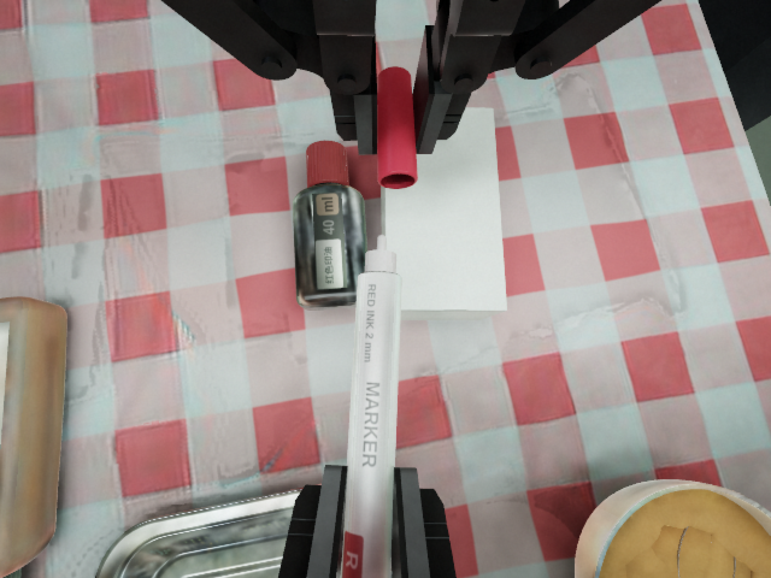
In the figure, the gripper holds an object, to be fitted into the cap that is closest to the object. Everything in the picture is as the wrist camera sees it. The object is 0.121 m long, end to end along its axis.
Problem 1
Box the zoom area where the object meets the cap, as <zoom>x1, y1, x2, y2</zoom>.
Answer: <zoom>230, 150, 450, 370</zoom>
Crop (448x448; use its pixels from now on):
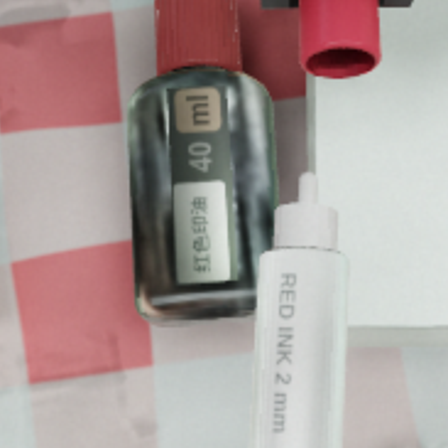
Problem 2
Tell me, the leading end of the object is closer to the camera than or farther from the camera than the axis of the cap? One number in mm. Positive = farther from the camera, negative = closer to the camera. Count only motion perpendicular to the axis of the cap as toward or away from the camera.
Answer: 0
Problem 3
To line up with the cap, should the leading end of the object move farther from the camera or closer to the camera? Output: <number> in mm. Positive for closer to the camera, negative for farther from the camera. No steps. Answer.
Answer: 0
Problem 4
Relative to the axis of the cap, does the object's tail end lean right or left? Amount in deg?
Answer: 4° left
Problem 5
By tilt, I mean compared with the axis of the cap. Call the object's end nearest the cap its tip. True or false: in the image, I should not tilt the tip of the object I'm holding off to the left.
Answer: False
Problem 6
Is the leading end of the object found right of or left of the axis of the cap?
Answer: left
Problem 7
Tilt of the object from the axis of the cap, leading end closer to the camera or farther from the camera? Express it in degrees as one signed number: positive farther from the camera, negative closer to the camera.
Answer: +1
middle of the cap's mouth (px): (341,63)
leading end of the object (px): (308,172)
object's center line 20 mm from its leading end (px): (303,290)
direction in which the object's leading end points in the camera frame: [0.05, -0.98, 0.19]
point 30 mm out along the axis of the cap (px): (347,235)
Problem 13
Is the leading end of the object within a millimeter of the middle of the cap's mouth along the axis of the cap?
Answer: no
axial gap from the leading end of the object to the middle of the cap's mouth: 19 mm
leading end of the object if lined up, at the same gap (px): (344,171)
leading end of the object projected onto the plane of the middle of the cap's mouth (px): (305,63)
